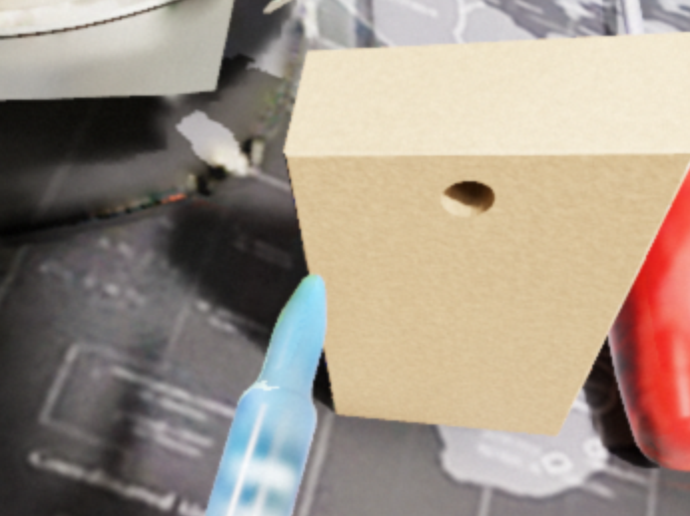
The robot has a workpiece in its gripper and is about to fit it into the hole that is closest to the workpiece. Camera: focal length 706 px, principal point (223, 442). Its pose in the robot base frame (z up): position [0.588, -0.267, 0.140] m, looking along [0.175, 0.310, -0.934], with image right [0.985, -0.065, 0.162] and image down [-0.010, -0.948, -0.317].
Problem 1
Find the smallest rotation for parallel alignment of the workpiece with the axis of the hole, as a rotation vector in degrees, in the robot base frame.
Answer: [-9, 3, -1]
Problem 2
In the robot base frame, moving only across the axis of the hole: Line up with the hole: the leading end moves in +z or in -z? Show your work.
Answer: Move right ≈ 15.8 mm, along [0.92, -0.27, 0.29]
Move away from the camera ≈ 9.3 mm, along [0.28, -0.08, -0.96]
z: 15.8 × 0.29 + 9.3 × -0.96 = -4.3 mm
So: -z
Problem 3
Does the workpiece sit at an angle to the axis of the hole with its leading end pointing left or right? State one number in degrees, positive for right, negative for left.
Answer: 2
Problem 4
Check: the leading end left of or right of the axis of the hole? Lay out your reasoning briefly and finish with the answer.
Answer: Leading end at (314, 276), hole at (467, 199)
Gap along the axis ≈ 20.3 mm
Pushed straight in, it lands at (343, 133)
Its miss has a component of 133.1 px left
Scale that way ≈ 8.4 px/mm
Offset = 133.1 / 8.4 = 15.8 mm
So: left
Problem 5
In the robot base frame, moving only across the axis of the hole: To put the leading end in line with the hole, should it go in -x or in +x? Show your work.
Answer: Move right ≈ 15.8 mm, along [0.92, -0.27, 0.29]
Move away from the camera ≈ 9.3 mm, along [0.28, -0.08, -0.96]
x: 15.8 × 0.92 + 9.3 × 0.28 = 17.1 mm
So: +x
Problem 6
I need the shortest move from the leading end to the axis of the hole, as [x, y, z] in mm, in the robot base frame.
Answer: [17.1, -5.0, -4.3]
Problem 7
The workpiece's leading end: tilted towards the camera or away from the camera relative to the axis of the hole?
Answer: towards
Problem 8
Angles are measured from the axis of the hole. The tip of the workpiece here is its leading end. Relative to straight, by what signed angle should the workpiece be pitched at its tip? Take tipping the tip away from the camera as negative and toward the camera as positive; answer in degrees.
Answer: -9°
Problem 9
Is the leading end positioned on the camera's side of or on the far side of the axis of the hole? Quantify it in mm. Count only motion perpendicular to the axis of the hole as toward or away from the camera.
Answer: camera's side, 9.3 mm
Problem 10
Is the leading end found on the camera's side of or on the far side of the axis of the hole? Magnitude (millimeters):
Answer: camera's side, 9.3 mm
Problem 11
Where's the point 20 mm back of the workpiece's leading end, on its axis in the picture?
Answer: (275, 453)
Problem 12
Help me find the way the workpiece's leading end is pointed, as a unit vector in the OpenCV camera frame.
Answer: [0.23, -0.96, 0.19]
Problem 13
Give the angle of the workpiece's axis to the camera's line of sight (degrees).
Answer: 65°
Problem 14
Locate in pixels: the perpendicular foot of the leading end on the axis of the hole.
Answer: (451, 338)
